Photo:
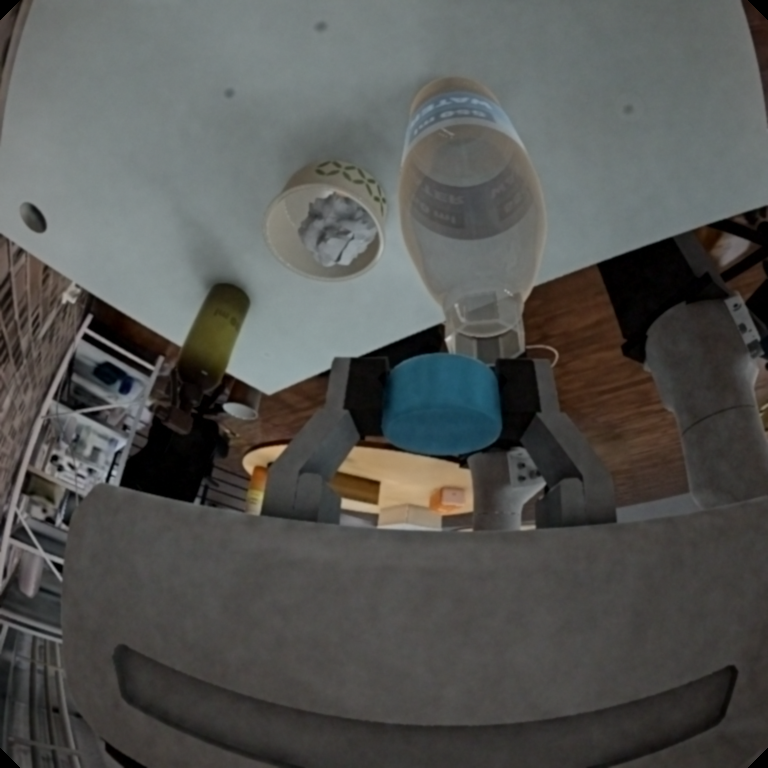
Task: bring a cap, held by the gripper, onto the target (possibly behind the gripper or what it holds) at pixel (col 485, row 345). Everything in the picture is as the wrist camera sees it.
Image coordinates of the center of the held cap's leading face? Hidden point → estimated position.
(441, 385)
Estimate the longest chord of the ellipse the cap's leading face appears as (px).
112 px
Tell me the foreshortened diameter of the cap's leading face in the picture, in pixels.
60 px
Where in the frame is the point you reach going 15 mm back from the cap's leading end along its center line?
(441, 435)
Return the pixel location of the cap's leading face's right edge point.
(497, 382)
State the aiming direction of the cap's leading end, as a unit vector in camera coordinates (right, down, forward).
[0.08, -0.85, 0.53]
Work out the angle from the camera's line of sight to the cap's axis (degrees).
58°
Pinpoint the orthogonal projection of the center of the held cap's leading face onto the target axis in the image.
(488, 392)
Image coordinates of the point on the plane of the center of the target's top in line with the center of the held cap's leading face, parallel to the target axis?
(442, 337)
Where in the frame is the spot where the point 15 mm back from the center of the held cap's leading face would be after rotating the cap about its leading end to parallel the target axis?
(439, 436)
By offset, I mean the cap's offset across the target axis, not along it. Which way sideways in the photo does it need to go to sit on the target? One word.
right
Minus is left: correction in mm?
13 mm
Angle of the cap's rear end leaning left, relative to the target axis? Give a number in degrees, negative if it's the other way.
-2
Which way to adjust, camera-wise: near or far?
Far.
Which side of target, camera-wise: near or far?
Near.
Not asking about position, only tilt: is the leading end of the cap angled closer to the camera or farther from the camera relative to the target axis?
farther
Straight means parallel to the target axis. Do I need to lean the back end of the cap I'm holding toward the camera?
No.
